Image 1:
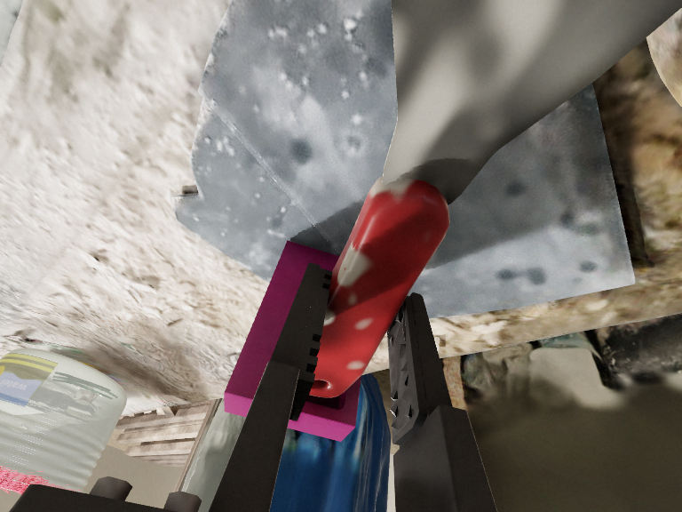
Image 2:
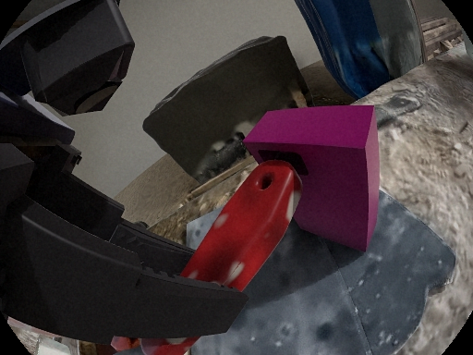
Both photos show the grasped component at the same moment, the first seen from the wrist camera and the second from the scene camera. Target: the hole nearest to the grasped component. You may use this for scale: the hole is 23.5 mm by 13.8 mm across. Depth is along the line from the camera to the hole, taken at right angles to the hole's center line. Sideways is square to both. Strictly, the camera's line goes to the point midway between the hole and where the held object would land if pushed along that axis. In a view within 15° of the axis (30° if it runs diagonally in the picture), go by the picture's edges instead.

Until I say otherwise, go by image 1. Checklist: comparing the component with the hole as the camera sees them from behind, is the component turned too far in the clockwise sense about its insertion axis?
No
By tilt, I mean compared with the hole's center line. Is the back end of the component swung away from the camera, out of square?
Yes
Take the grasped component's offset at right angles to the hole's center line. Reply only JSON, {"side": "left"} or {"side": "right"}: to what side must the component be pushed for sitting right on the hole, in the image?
{"side": "right"}
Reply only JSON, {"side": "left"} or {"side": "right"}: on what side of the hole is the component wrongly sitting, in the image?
{"side": "left"}
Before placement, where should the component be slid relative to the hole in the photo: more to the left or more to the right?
It should be slid more to the right.
